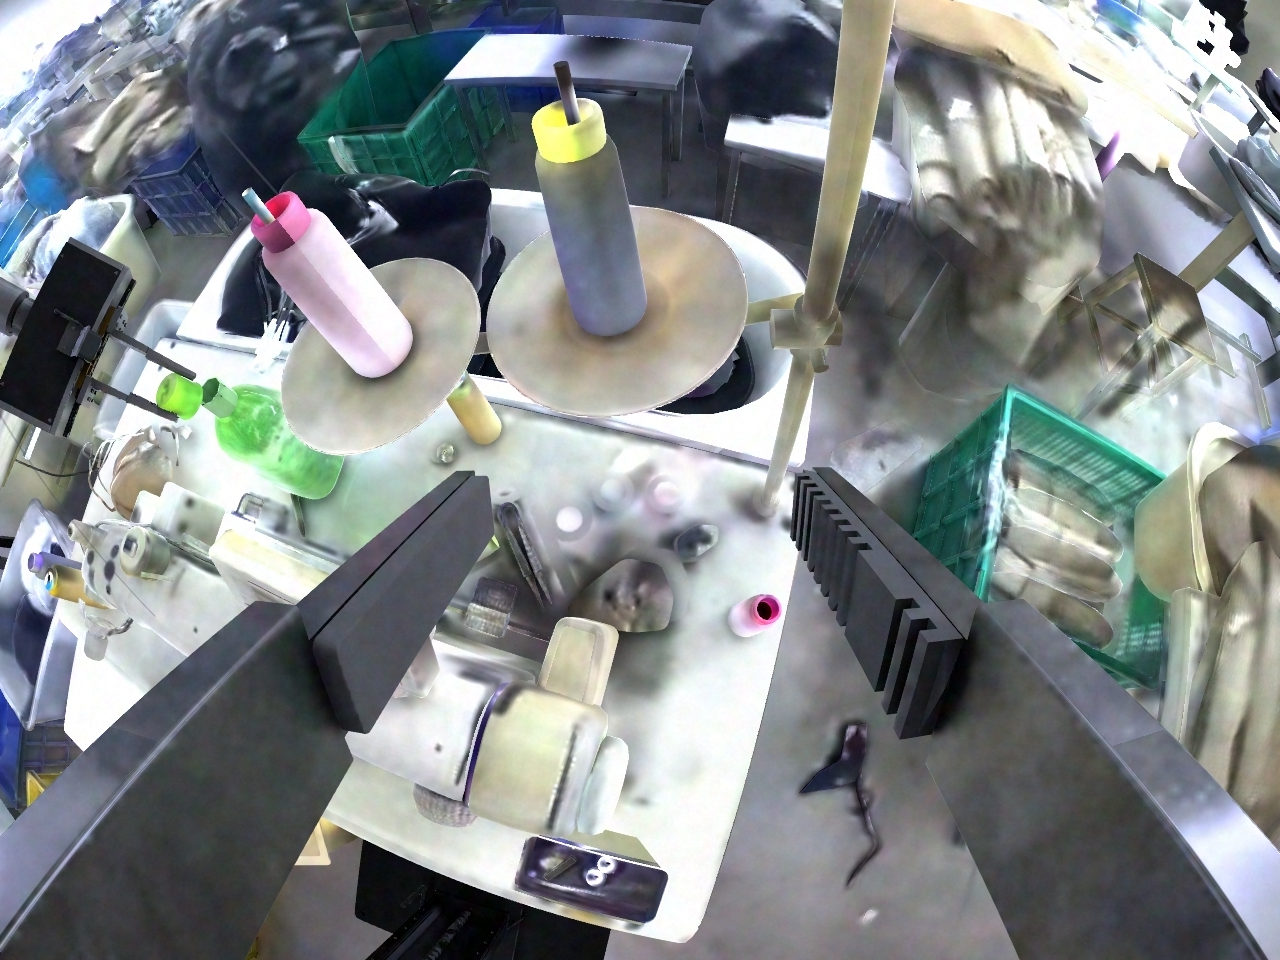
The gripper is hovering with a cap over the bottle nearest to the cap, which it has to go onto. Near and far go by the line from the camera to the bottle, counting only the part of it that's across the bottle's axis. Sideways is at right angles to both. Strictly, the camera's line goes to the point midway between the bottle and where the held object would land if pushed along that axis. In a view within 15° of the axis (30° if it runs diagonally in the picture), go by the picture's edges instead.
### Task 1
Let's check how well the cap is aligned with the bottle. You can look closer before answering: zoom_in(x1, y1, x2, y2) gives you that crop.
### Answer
zoom_in(130, 360, 230, 460)
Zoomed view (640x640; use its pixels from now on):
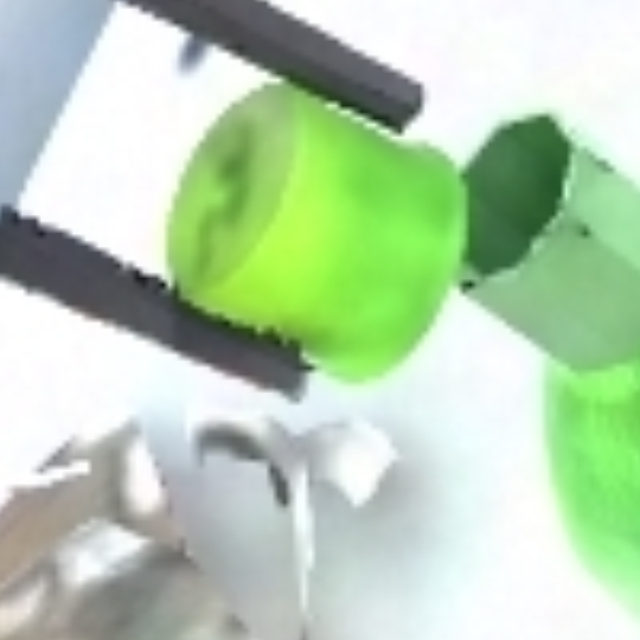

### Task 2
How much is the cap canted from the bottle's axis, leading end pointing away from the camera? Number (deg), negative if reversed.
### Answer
0

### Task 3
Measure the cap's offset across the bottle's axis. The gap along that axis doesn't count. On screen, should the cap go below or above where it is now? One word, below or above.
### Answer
above

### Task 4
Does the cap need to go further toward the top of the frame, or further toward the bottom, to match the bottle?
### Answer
Further toward the top

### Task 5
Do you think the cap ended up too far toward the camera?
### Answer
No

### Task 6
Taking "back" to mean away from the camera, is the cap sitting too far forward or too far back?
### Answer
too far back

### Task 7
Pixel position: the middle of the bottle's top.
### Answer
(505, 196)

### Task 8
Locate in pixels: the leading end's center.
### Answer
(390, 266)

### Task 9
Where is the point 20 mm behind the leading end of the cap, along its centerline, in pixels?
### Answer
(300, 214)

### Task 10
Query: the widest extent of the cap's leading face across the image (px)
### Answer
251

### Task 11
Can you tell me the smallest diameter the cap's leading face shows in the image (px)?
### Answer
132

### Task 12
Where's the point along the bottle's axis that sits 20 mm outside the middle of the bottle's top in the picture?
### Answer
(423, 134)

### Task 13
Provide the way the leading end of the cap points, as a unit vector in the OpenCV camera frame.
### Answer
[0.06, 0.26, 0.96]

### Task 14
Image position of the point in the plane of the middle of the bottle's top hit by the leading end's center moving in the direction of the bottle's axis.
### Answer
(406, 277)
